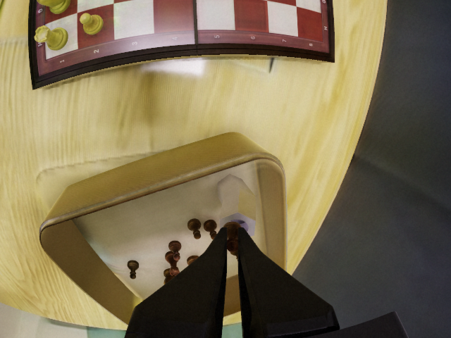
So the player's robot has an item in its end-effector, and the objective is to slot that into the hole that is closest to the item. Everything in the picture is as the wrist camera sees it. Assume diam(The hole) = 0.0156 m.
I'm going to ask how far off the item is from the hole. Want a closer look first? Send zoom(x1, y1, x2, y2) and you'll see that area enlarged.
zoom(200, 190, 300, 290)
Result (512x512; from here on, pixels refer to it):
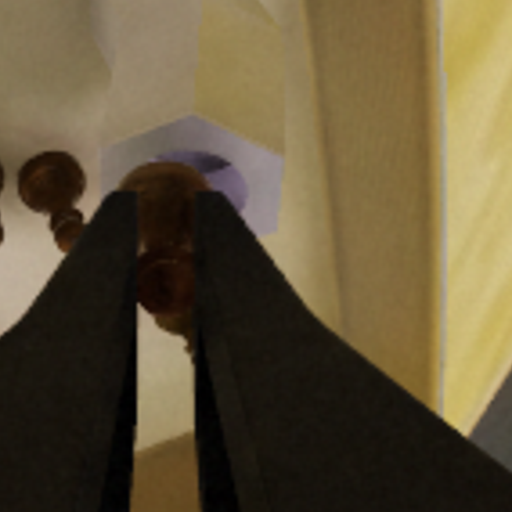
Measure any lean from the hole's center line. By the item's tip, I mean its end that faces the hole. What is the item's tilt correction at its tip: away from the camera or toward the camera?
The tip needs 12° toward the camera.
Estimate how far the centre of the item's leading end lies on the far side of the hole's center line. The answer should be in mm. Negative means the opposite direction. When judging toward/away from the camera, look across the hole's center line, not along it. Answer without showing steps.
-7.8
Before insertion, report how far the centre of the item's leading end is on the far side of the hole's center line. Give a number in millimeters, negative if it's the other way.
-7.8
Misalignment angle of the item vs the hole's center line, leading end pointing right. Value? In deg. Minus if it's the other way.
-4
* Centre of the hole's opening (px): [189, 192]
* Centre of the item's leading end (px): [164, 204]
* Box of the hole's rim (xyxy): [132, 150, 247, 231]
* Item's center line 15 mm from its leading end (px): [164, 276]
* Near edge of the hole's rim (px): [194, 150]
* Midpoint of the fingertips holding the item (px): [165, 232]
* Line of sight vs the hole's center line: 44°
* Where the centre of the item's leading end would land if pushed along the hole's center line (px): [171, 148]
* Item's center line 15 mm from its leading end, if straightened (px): [153, 295]
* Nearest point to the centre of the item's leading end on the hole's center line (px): [184, 248]
